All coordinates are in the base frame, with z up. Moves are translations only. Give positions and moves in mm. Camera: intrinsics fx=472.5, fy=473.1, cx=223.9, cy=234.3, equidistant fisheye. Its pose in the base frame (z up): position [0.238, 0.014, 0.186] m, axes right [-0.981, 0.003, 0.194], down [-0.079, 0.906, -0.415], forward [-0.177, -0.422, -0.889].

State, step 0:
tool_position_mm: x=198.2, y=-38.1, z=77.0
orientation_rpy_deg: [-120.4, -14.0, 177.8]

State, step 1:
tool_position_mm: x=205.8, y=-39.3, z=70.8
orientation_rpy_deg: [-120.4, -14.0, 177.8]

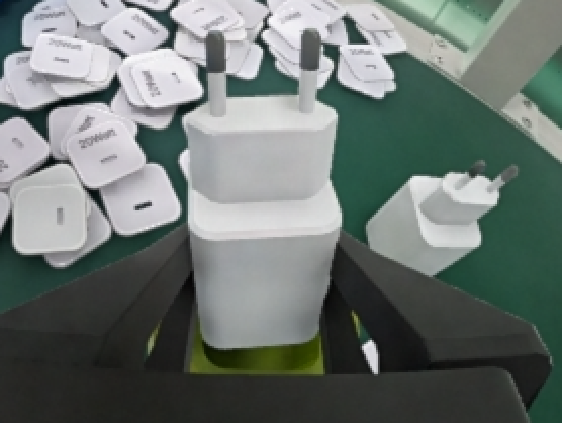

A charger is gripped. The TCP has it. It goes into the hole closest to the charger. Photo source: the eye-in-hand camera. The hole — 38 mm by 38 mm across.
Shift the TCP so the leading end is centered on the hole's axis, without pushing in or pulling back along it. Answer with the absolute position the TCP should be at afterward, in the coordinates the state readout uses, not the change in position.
x=200.6, y=-39.4, z=70.8
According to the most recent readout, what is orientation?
[-120.4, -14.0, 177.8]
